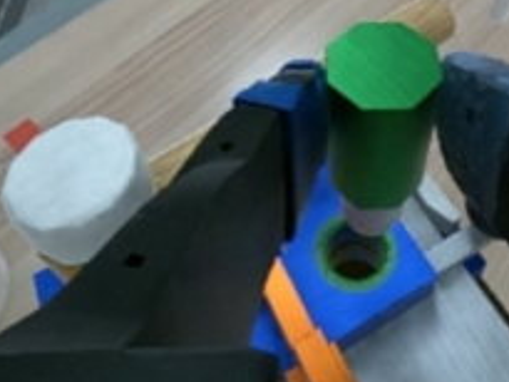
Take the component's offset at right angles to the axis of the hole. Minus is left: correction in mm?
-4.5 mm
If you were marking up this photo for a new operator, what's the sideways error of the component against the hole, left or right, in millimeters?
Right, 4.5 mm
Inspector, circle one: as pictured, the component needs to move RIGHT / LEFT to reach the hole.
Left
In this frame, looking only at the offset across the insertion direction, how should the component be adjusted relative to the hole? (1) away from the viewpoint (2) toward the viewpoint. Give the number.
1
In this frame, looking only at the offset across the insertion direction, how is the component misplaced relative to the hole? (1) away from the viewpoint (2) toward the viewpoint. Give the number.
2
